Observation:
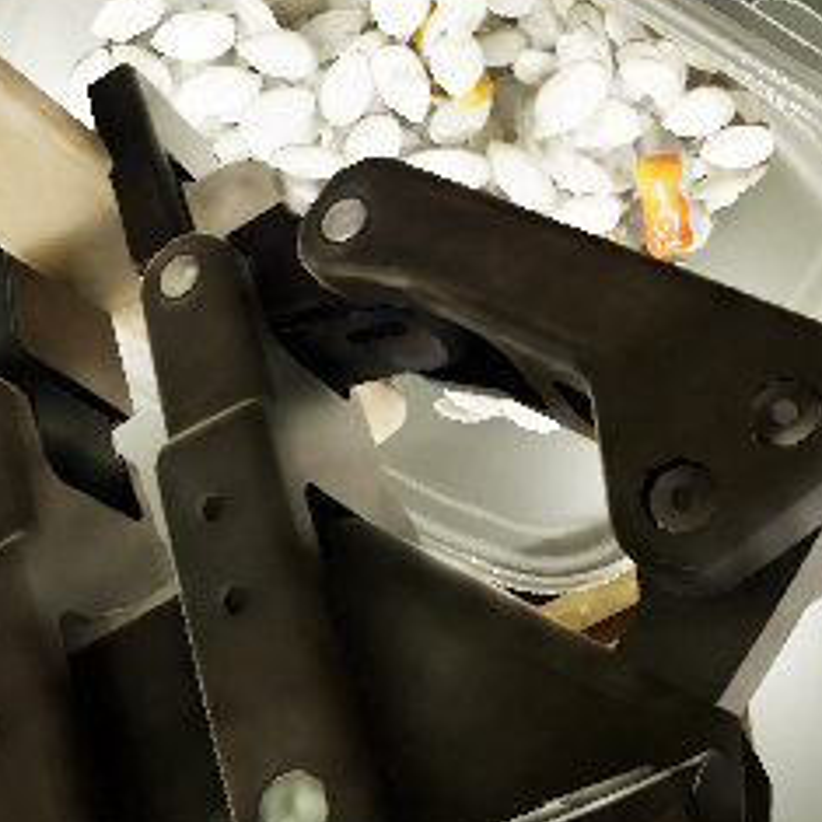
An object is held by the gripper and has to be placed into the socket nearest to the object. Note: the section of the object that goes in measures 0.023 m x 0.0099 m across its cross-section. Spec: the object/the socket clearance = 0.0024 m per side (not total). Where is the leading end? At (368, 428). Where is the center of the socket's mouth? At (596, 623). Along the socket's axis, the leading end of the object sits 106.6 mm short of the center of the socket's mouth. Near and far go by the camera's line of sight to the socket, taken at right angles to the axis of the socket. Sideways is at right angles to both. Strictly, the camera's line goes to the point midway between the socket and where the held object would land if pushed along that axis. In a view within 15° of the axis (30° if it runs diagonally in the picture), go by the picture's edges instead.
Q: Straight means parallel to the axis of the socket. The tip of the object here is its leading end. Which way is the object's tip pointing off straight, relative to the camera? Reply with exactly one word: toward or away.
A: away

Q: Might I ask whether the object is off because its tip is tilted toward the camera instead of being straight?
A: No
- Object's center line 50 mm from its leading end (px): (266, 360)

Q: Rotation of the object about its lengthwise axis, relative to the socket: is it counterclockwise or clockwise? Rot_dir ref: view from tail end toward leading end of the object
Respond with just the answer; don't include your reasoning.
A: Counterclockwise
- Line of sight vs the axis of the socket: 33°
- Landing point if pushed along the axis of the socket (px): (585, 614)

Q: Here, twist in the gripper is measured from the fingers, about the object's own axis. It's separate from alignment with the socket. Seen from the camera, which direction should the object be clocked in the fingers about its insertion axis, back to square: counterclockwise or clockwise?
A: clockwise

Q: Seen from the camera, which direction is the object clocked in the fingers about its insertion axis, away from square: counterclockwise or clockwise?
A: counterclockwise
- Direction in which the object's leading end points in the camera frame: [0.34, 0.38, 0.86]
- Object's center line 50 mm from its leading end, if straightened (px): (214, 292)

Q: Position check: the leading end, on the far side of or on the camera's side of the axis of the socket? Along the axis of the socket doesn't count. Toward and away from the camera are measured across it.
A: Far side
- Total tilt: 23°
